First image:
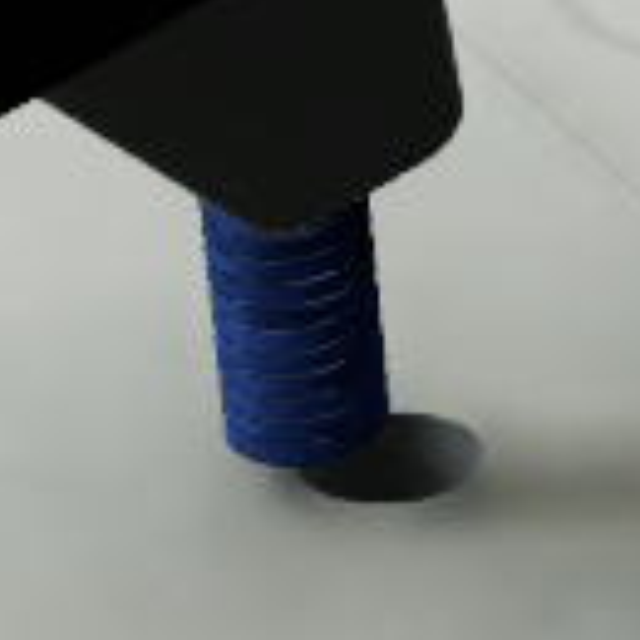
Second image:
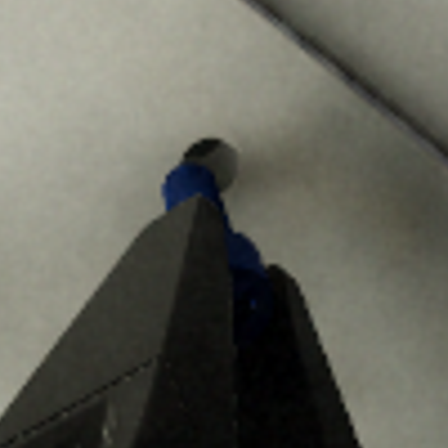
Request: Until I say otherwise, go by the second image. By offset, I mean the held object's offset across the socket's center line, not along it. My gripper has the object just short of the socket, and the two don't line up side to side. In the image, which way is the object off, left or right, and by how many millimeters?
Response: Left, 3.9 mm

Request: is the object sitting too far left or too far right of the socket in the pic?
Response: too far left

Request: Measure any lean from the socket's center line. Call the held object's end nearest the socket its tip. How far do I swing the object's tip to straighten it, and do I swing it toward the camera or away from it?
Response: 6.4°, away from the camera
